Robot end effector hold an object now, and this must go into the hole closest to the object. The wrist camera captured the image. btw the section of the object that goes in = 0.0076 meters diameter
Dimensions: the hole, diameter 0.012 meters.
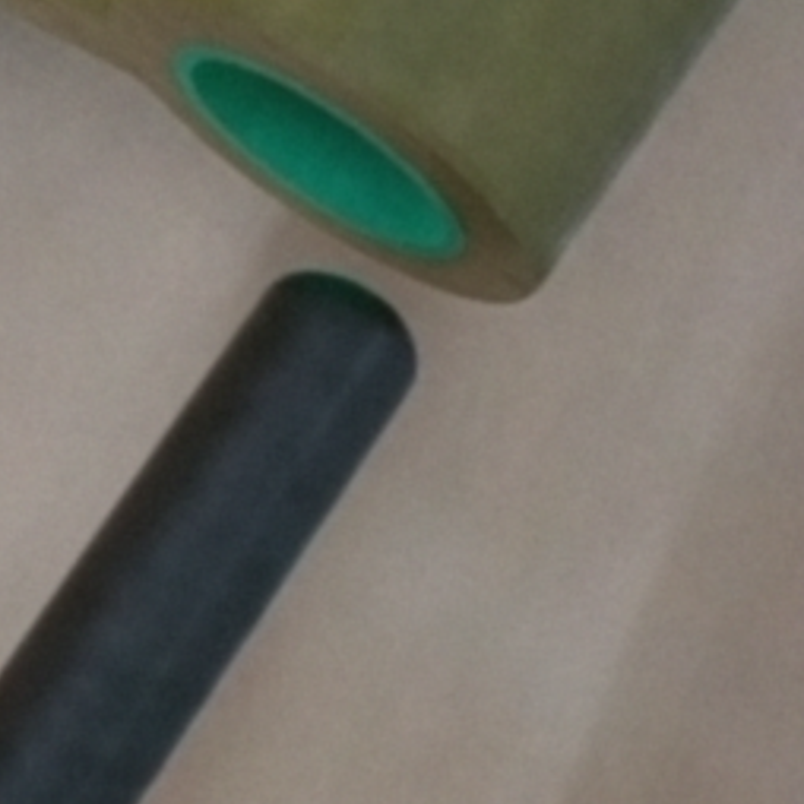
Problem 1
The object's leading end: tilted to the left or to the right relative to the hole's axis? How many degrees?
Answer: Left, 1°

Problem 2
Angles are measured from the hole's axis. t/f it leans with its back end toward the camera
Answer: true

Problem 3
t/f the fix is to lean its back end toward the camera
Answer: false
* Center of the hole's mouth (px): [317, 155]
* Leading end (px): [366, 296]
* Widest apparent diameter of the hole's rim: 305 px
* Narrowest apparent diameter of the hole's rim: 80 px
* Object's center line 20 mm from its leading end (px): [89, 708]
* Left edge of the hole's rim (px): [190, 69]
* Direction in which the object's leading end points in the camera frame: [0.56, -0.82, 0.14]
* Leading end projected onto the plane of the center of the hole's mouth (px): [412, 231]
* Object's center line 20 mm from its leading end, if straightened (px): [80, 708]
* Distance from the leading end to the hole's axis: 0.0050 m
